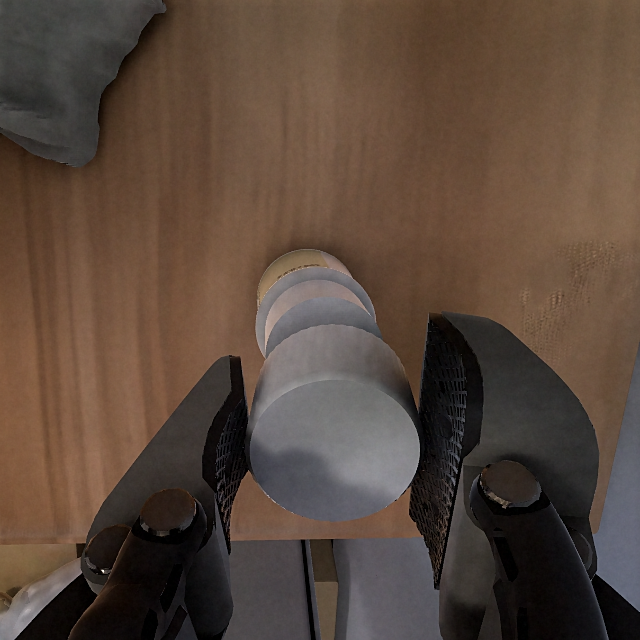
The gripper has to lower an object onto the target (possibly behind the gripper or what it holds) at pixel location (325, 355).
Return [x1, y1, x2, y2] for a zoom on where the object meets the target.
[180, 230, 470, 520]
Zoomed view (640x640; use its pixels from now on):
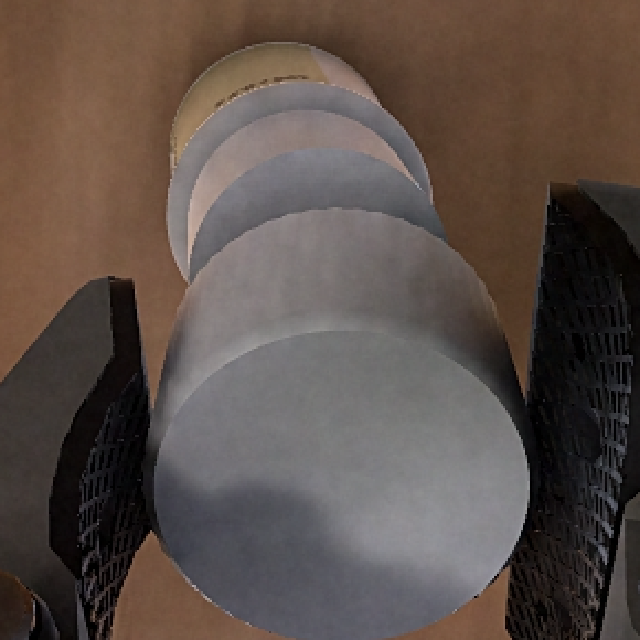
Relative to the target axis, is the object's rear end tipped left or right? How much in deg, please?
Left, 7 degrees
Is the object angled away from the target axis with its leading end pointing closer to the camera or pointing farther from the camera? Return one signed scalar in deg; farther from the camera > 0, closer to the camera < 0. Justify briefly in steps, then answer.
Leading end at (336, 362)
20 mm back along its center line: (340, 470)
If it were straight, that would be at (362, 447)
The difference has a component of 16.0 px farther from the camera
At about 9.6 px/mm, that's 16.0 / 9.6 = 1.7 mm
Its rear end leans asin(1.7 / 20) = 5° that way, so its leading end points closer to the camera
=> -5
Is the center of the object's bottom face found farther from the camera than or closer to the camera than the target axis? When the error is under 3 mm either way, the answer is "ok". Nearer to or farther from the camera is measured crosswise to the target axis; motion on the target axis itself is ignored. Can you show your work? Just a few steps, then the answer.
Leading end at (336, 362), target at (320, 275)
Gap along the axis ≈ 17.0 mm
Pushed straight on, it lands at (319, 306)
Its miss has a component of 29.3 px farther from the camera
Scale that way ≈ 7.69 px/mm
Offset = 29.3 / 7.69 = 3.8 mm
=> Farther
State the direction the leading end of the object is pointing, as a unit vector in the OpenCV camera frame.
[0.00, -0.38, 0.92]
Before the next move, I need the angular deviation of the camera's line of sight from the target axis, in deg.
20 degrees
